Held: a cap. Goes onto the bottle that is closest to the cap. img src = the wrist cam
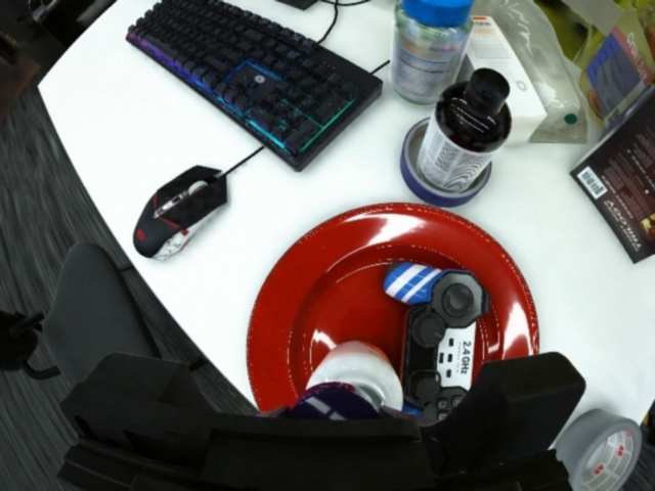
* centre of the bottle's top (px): [352, 414]
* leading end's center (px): [333, 423]
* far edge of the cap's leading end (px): [326, 461]
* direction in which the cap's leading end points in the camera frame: [0.02, 0.18, 0.98]
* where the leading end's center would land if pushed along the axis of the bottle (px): [335, 415]
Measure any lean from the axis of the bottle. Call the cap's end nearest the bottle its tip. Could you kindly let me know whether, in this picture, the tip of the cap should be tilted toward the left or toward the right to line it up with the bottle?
The tip should be tilted toward the right.
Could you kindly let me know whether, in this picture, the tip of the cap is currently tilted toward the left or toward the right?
The tip is tilted toward the left.
